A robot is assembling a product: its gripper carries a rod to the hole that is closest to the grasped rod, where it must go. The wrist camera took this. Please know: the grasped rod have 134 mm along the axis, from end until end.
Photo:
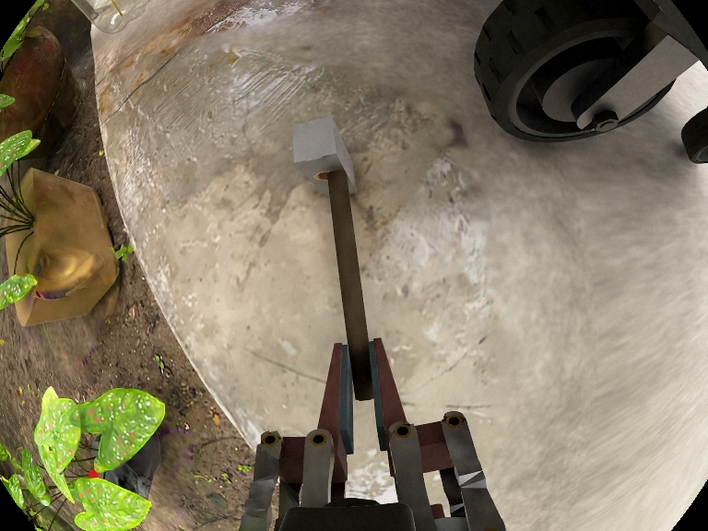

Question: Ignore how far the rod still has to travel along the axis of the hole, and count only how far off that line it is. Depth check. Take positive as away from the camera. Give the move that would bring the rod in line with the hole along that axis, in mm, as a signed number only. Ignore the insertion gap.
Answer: +9

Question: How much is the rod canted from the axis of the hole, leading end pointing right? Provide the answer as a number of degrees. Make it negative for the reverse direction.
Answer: 0

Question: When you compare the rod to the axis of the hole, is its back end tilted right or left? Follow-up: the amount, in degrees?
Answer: 0 degrees

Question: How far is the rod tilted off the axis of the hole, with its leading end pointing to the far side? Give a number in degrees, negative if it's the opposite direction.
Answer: 0

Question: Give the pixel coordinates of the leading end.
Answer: (336,173)

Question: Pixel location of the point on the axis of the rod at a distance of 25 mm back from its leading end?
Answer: (341,212)

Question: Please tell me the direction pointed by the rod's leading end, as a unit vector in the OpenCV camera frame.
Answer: [-0.13, -0.99, 0.09]

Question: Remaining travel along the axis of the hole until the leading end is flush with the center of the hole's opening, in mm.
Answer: 3 mm

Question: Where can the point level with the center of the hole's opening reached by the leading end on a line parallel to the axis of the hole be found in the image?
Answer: (336,168)
